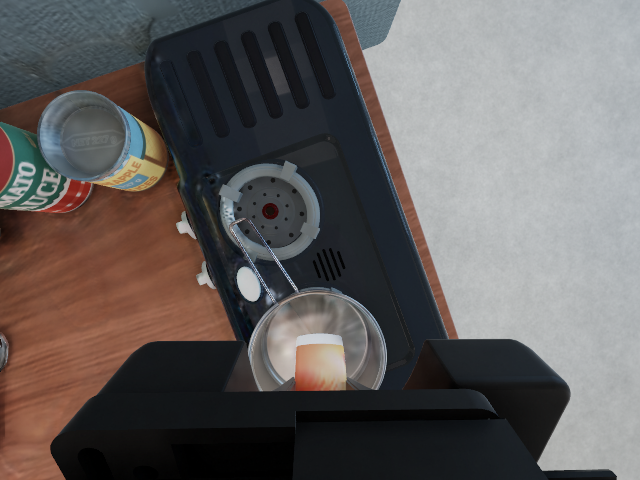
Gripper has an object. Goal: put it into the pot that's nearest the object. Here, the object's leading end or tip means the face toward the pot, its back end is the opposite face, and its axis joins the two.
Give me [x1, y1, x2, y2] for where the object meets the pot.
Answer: [190, 210, 450, 470]
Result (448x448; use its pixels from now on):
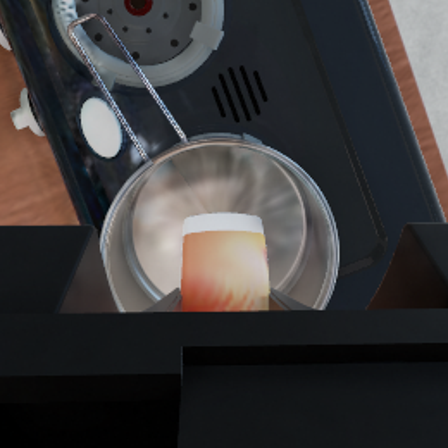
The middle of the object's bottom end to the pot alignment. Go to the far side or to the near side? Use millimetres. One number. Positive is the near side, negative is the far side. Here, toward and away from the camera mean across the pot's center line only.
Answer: 0.5
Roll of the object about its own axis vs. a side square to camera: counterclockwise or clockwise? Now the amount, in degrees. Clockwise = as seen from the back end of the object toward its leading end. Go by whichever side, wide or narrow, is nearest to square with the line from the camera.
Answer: 3° clockwise
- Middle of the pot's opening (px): [220, 258]
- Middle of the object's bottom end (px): [222, 294]
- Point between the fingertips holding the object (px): [220, 299]
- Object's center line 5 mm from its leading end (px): [222, 301]
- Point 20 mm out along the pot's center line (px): [222, 285]
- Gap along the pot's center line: 24.4 mm
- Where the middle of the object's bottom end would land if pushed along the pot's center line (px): [220, 259]
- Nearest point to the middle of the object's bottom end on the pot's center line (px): [222, 292]
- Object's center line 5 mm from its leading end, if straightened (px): [222, 302]
